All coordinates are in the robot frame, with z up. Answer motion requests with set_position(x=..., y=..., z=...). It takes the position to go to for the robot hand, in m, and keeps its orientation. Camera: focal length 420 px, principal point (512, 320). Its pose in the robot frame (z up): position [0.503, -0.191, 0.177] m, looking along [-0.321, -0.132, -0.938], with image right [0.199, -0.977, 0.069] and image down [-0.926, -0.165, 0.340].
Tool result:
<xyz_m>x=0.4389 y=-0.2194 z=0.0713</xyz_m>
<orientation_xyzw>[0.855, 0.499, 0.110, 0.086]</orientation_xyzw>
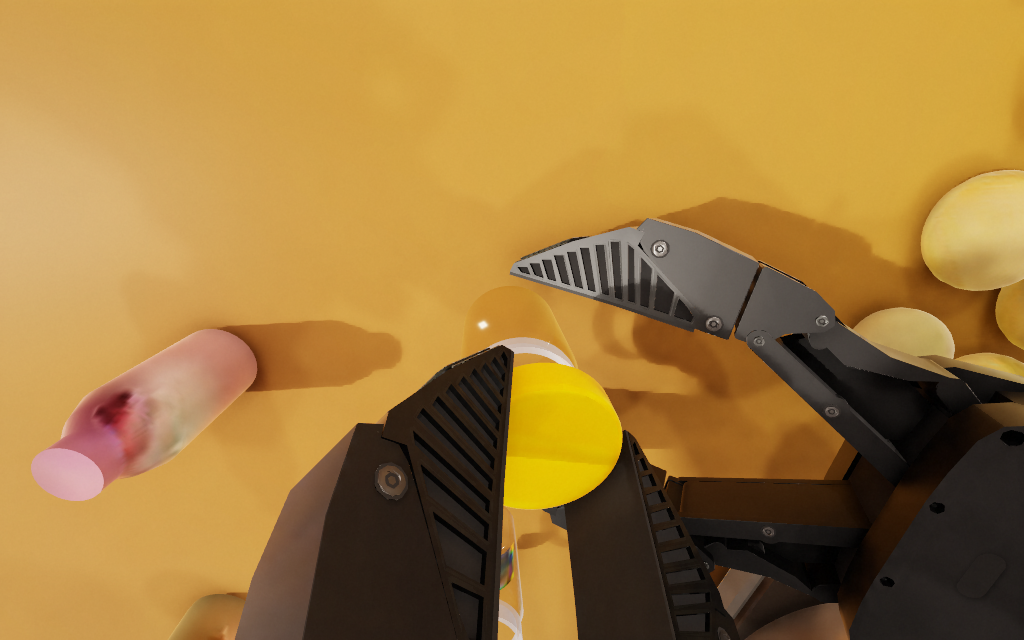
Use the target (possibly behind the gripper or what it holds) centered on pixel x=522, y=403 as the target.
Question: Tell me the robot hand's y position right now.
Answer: -0.2194
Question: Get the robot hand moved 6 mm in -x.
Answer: set_position(x=0.4329, y=-0.2194, z=0.0713)
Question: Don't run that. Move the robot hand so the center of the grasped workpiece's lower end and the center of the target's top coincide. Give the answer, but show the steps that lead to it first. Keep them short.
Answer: Now at x=0.4389 y=-0.2194 z=0.0713
Move by x=0.0011 y=0.0034 z=-0.0091
x: 0.4389 + 0.0011 = 0.4400
y: -0.2194 + 0.0034 = -0.2160
z: 0.0713 - 0.0091 = 0.0622
So: set_position(x=0.4400, y=-0.2160, z=0.0622)
